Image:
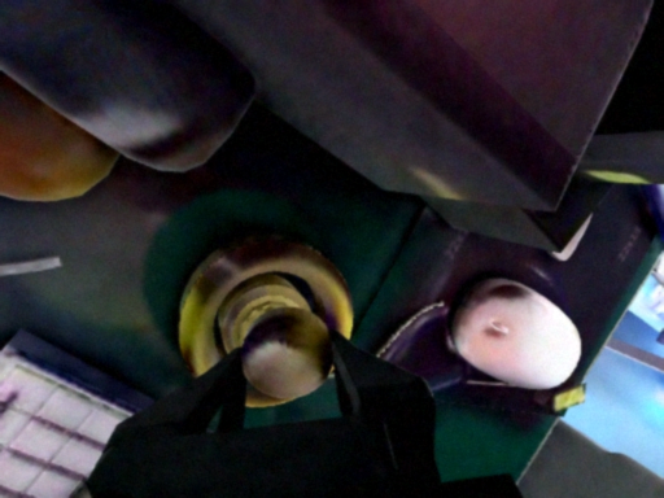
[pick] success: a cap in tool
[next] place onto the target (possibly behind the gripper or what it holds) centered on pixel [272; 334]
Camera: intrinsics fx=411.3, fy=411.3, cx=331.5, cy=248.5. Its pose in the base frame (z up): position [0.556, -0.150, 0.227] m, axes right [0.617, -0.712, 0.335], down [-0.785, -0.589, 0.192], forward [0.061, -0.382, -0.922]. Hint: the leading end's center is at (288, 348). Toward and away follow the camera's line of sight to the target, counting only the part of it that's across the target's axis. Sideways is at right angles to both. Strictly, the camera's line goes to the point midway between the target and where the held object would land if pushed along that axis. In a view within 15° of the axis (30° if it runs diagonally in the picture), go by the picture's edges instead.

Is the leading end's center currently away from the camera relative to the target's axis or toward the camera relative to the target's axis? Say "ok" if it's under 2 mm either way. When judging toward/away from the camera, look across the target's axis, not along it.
Toward
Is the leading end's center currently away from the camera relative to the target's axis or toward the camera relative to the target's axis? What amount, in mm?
6 mm toward
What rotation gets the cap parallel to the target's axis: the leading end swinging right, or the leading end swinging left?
Left
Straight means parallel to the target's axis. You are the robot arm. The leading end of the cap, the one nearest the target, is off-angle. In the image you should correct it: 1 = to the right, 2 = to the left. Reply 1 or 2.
2
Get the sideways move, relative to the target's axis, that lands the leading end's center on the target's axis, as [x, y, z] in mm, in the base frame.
[-5.8, -4.0, 0.0]
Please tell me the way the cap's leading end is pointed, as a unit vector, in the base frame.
[0.20, -0.17, -0.96]
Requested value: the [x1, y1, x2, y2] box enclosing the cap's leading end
[243, 306, 332, 387]
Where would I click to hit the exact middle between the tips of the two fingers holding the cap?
(288, 350)
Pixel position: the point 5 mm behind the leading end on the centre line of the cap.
(287, 353)
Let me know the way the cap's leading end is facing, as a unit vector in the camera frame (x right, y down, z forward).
[-0.08, -0.24, 0.97]
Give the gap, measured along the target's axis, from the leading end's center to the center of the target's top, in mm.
33
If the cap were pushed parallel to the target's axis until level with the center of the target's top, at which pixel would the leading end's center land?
(273, 322)
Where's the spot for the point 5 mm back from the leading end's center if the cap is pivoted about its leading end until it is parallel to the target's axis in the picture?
(290, 353)
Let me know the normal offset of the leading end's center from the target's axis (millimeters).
7
